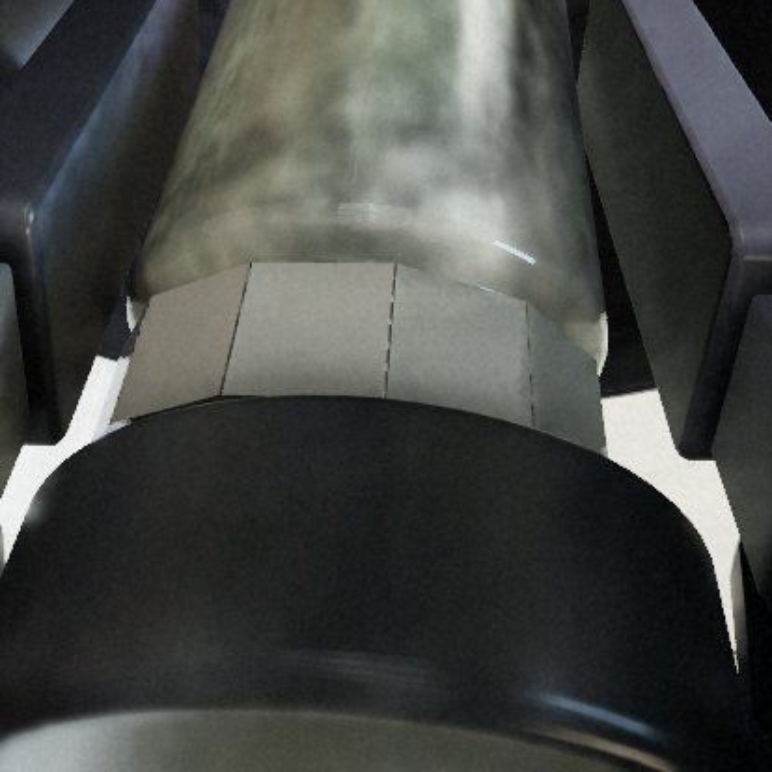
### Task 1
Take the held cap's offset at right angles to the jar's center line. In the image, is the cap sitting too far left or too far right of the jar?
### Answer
Right

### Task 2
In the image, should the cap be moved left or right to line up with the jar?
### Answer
Left

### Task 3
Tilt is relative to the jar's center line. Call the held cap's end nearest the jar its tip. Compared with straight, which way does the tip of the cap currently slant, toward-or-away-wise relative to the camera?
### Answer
Away from the camera

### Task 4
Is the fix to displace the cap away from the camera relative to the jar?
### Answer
Yes

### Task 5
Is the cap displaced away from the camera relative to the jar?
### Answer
No

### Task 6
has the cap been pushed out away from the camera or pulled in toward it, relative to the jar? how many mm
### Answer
pulled in toward the camera, 3.2 mm
